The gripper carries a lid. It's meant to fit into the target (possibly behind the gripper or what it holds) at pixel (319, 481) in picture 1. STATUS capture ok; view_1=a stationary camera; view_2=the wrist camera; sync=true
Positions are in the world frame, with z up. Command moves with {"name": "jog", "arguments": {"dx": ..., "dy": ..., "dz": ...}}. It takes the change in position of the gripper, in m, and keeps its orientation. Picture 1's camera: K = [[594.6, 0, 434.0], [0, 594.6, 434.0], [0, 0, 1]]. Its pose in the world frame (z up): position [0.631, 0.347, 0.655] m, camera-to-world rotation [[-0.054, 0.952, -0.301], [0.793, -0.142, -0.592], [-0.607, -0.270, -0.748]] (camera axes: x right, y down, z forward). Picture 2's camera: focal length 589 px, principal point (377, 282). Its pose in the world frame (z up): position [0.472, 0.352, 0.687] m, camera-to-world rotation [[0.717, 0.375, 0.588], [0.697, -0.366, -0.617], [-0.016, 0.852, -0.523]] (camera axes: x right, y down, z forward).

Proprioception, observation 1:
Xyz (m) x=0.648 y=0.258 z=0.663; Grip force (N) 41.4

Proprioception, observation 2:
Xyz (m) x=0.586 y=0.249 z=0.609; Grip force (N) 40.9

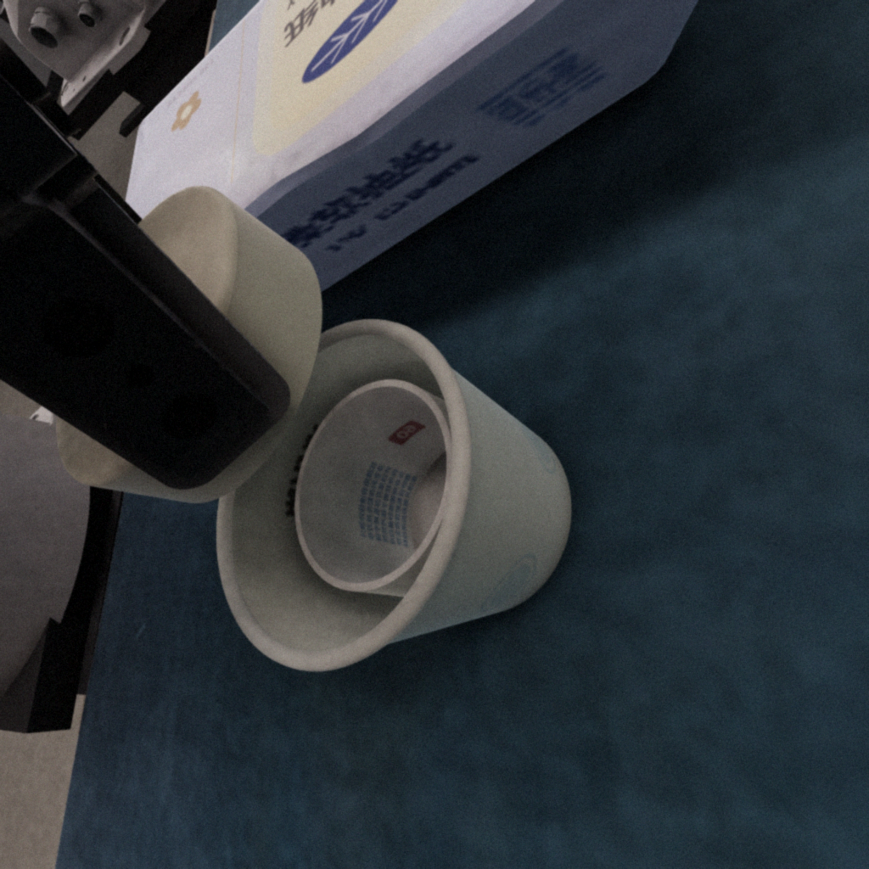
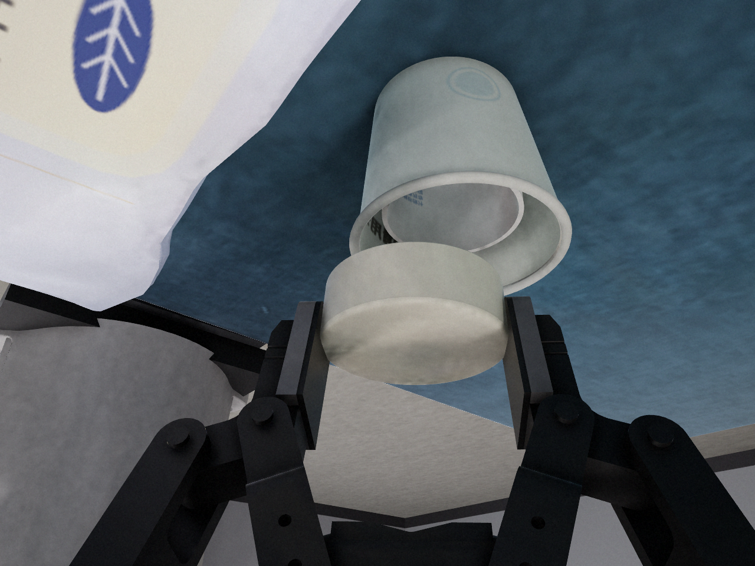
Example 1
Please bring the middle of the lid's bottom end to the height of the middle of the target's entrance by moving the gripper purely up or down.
{"name": "jog", "arguments": {"dx": 0.000, "dy": 0.000, "dz": -0.022}}
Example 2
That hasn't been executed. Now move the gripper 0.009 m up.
{"name": "jog", "arguments": {"dx": 0.000, "dy": 0.000, "dz": 0.009}}
